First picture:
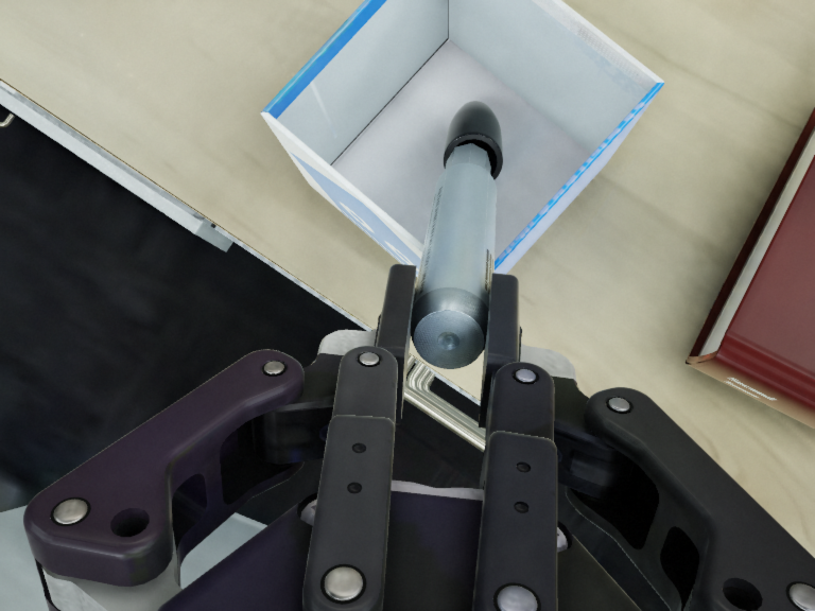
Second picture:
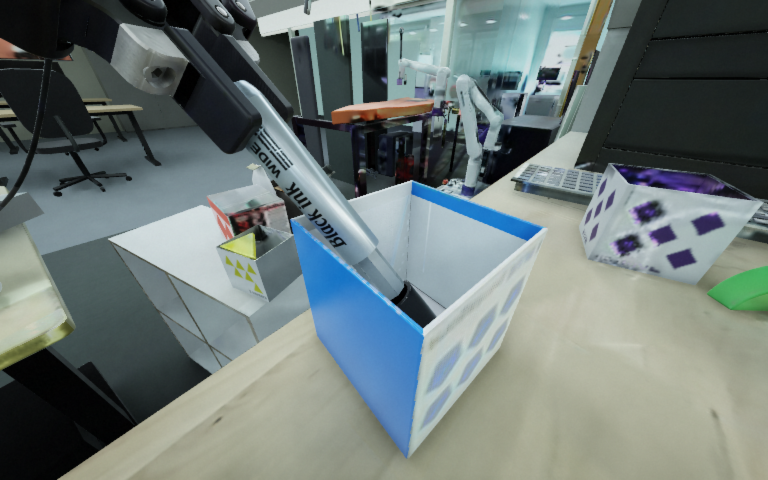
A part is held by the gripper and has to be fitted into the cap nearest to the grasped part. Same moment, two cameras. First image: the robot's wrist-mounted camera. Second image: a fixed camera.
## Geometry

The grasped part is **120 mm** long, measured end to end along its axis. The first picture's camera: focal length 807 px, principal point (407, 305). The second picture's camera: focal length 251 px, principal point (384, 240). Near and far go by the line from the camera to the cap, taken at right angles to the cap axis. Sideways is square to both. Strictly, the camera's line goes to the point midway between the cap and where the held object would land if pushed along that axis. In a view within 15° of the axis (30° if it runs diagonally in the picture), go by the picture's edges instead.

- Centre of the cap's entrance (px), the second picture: (394, 295)
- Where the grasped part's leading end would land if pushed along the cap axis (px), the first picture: (468, 161)
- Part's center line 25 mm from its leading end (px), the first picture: (465, 191)
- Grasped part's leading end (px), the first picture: (468, 164)

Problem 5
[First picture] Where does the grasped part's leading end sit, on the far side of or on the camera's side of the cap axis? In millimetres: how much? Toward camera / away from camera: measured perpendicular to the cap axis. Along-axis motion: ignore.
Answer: 0.1 mm to the camera's side
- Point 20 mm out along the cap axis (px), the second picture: (373, 271)
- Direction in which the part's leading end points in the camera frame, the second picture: [0.58, 0.75, 0.31]
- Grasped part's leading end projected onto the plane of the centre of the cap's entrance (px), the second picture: (395, 293)
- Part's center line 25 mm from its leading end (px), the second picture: (366, 258)
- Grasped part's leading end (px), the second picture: (392, 290)
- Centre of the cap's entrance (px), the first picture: (473, 162)
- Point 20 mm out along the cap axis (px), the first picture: (471, 184)

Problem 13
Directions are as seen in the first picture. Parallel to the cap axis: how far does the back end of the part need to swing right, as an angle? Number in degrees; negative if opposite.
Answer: 1.2
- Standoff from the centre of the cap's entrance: 2.5 mm

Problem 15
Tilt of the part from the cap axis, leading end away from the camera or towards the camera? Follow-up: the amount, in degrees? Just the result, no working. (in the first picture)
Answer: 0.9 degrees away
